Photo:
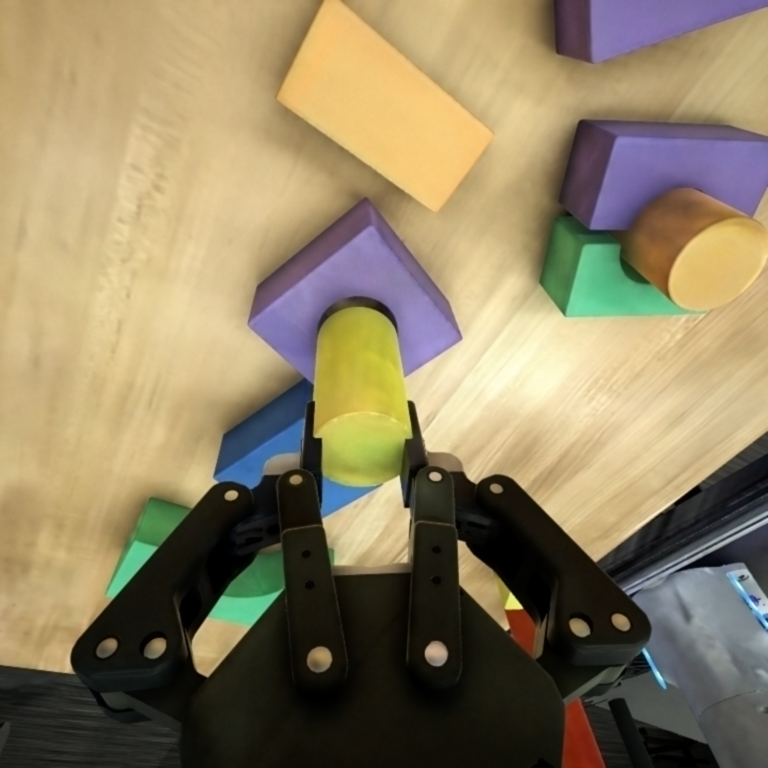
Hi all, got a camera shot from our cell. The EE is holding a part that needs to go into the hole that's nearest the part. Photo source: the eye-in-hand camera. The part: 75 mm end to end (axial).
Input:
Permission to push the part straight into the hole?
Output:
No. Shift the part 1.8 mm closer to the camera. Then push it straight in.

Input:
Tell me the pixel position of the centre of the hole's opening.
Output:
[357, 332]

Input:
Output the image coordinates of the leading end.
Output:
[357, 341]

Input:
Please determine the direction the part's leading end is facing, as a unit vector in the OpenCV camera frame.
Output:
[-0.07, -0.61, 0.79]

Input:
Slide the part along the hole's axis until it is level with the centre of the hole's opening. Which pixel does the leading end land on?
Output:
[357, 335]

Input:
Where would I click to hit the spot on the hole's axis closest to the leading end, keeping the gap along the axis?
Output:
[358, 338]
